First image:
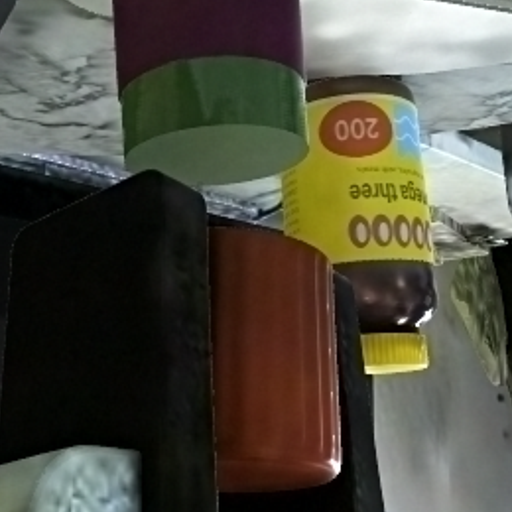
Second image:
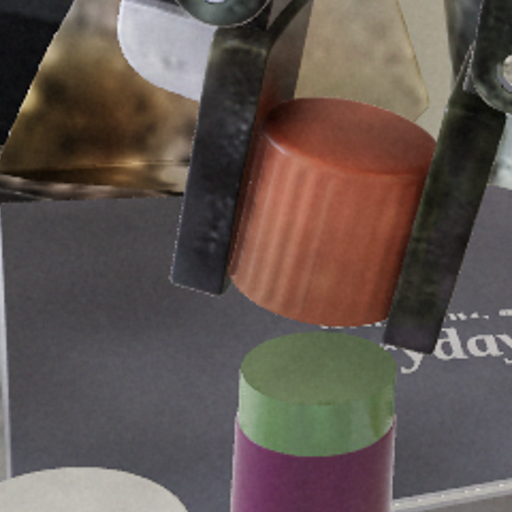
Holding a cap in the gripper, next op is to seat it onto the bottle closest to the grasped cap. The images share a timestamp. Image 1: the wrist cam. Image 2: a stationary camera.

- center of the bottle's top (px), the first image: [216, 158]
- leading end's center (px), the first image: [221, 270]
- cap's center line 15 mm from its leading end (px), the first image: [219, 407]
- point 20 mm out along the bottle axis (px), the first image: [228, 339]
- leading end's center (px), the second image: [318, 279]
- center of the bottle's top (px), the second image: [319, 366]
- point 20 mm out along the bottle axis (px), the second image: [327, 229]
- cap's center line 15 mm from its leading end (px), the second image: [344, 180]
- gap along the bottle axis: 12.3 mm
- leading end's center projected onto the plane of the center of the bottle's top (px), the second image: [314, 361]
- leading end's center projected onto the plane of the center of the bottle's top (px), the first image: [214, 163]
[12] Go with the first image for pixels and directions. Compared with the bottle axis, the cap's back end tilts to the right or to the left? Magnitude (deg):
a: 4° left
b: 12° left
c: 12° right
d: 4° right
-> a
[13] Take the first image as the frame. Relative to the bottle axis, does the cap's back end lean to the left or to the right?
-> left
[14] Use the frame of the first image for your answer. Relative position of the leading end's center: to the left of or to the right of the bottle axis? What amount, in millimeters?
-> 0.3 mm left
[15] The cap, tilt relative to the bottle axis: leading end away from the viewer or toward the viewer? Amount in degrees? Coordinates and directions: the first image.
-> 10° away
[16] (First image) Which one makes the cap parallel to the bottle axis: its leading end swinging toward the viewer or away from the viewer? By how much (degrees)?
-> 10° toward
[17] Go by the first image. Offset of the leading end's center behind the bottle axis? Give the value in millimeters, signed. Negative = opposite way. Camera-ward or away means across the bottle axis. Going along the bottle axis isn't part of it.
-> 1.5
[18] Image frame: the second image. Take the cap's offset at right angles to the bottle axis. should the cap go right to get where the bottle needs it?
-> yes
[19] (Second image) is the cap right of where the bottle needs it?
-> no
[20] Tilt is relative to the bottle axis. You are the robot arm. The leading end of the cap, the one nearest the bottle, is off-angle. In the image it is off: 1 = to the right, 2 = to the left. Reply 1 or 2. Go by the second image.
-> 2
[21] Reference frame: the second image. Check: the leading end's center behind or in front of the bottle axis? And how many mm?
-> 1.3 mm behind
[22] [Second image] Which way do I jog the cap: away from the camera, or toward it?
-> toward
